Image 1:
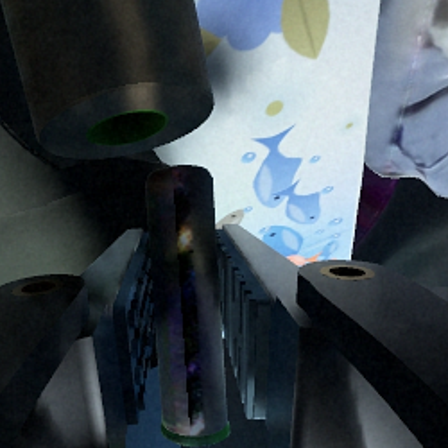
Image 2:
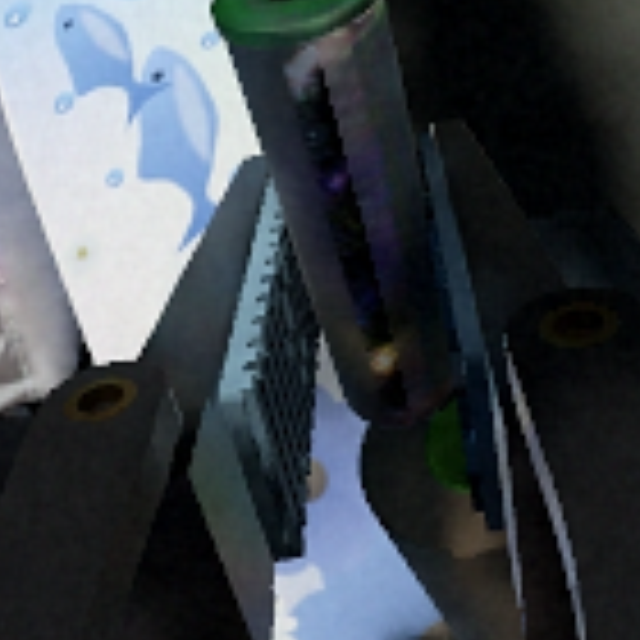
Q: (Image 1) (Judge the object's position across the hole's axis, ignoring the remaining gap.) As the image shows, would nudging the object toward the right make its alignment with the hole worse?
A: Yes
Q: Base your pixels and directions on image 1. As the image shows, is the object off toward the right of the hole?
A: Yes
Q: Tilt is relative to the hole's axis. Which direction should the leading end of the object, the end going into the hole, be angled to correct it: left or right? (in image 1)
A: left
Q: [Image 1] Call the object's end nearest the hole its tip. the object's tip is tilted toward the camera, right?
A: no
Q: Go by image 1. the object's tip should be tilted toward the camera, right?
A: yes
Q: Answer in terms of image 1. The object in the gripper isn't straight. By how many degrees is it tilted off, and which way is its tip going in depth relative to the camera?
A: 4°, tip away from the camera
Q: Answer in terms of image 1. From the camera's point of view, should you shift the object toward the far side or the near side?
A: The near side
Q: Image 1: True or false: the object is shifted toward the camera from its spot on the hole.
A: False
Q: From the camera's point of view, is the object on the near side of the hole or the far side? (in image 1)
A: The far side.
